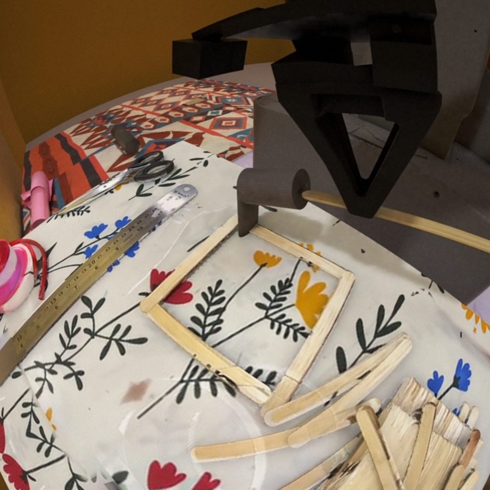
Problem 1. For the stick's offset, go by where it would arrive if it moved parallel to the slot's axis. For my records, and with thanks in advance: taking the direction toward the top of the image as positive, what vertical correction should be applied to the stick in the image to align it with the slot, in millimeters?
+2.6 mm
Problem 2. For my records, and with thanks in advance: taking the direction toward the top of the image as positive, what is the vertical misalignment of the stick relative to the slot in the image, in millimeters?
-2.6 mm
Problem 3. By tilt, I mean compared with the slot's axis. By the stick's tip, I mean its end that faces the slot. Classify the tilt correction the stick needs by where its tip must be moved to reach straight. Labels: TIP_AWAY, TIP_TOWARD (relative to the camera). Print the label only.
TIP_AWAY
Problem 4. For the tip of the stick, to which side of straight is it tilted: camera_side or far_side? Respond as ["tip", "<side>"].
["tip", "camera_side"]
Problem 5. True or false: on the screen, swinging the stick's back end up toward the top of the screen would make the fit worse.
False
